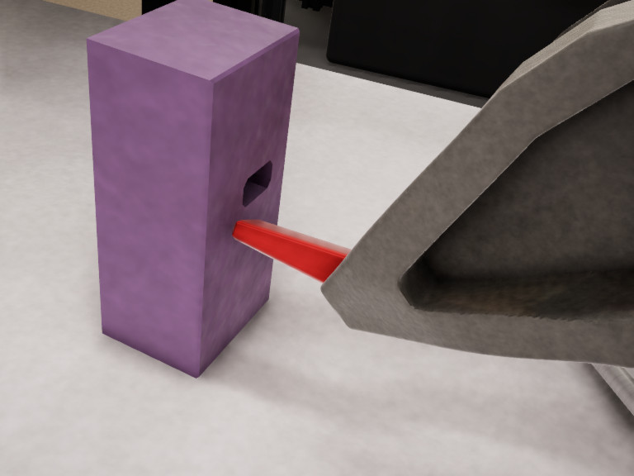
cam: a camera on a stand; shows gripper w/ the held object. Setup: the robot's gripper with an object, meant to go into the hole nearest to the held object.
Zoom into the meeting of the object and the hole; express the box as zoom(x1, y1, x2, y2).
zoom(170, 130, 380, 340)
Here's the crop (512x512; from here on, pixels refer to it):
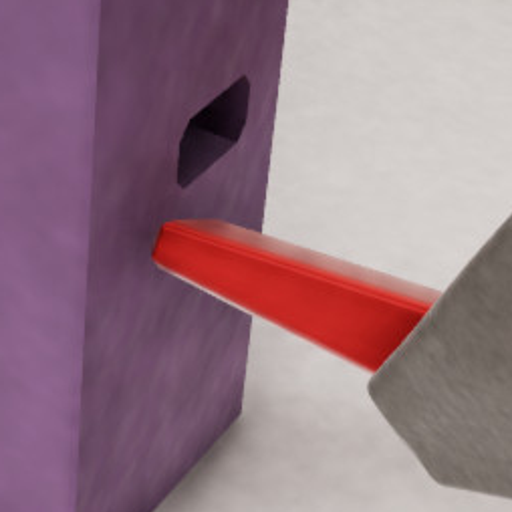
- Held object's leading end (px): x=175, y=237
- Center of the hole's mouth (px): x=214, y=131
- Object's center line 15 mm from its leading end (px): x=316, y=296
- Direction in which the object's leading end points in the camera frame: [-0.88, -0.36, 0.30]
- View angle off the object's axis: 67 degrees
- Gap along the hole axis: 3.1 mm
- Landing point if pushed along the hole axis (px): x=147, y=226
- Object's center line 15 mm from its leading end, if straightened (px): x=317, y=294

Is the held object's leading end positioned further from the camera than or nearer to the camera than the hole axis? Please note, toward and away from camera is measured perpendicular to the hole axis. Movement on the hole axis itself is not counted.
Nearer

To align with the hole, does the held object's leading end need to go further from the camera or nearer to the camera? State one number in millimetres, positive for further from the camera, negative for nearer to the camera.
6.7

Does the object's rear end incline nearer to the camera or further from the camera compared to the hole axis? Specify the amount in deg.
1 degree nearer

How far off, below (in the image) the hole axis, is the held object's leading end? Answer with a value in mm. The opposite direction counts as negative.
10.8

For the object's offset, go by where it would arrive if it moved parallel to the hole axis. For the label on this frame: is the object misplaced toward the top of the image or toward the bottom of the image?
Bottom

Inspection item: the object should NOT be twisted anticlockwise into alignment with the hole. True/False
False

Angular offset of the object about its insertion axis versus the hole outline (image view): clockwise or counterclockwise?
clockwise
